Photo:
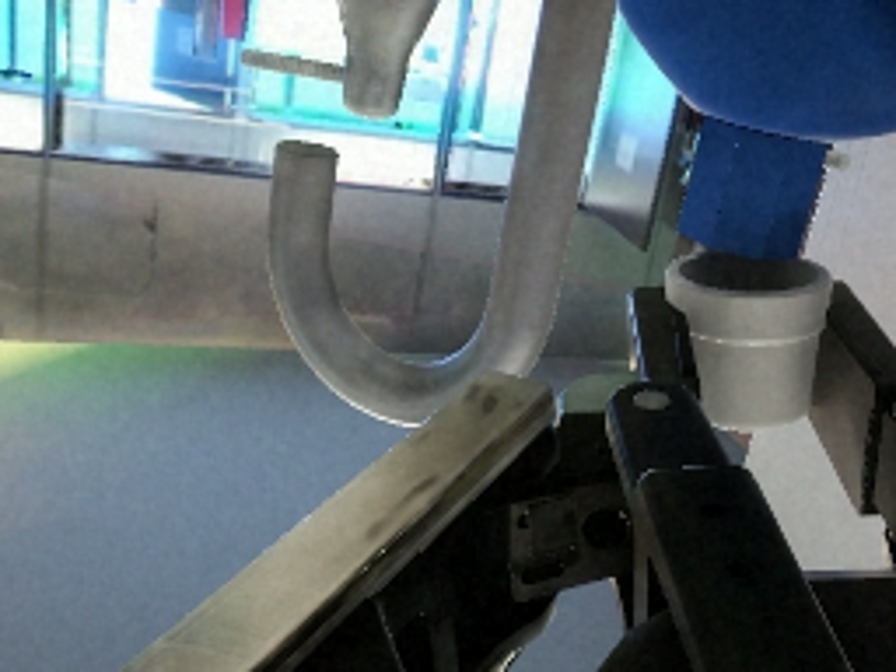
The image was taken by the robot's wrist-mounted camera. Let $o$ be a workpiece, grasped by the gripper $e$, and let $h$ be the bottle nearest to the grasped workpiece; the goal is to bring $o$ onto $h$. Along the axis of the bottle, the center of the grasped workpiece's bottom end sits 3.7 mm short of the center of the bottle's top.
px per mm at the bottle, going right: 6.4
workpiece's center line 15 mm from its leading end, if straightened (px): [724, 358]
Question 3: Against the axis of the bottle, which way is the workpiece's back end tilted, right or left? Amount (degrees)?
11° right
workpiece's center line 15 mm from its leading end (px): [743, 360]
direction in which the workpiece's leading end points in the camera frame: [-0.02, -0.95, -0.32]
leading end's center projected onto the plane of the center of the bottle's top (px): [753, 248]
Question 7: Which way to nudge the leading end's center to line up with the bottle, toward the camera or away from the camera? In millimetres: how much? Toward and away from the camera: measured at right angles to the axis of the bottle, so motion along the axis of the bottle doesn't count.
Unclear from this view: somewhere between 3 mm toward and 7 mm away. I'd look again from closer, or from another side.
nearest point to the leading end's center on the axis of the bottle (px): [730, 261]
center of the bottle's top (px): [736, 239]
